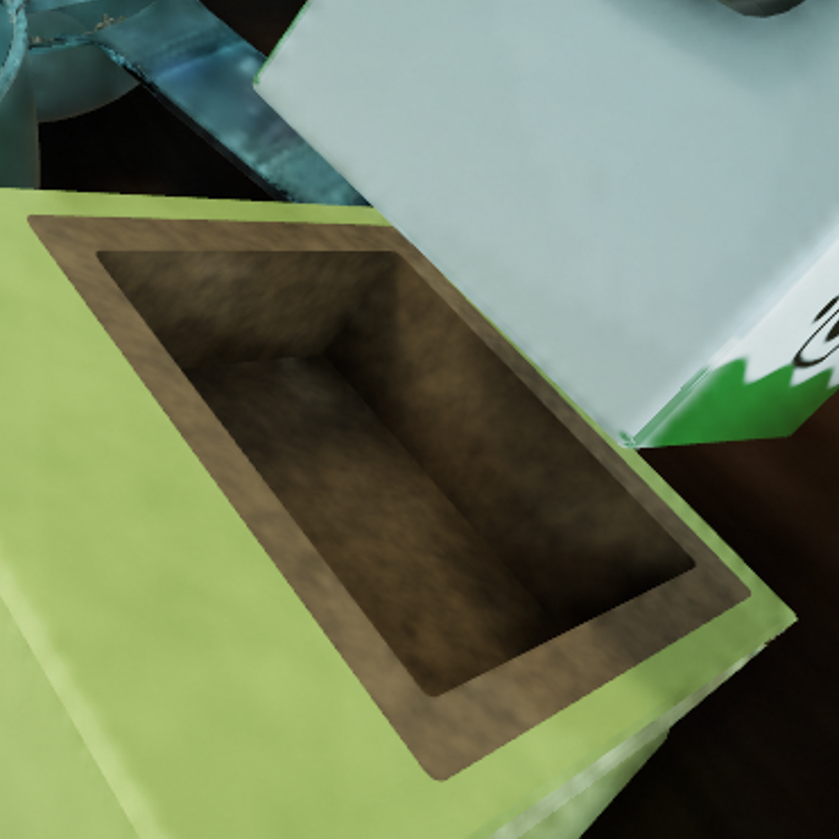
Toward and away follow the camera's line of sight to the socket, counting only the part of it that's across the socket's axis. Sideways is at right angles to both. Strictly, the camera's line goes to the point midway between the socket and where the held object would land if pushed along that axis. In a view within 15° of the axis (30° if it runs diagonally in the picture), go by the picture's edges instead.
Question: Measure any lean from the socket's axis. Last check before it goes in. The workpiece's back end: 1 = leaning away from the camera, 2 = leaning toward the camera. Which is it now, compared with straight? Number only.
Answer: 1
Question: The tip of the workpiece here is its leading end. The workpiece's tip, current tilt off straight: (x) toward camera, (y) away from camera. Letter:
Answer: x
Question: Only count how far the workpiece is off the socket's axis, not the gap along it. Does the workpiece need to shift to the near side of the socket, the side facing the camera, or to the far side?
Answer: near
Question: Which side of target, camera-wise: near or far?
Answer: Far.
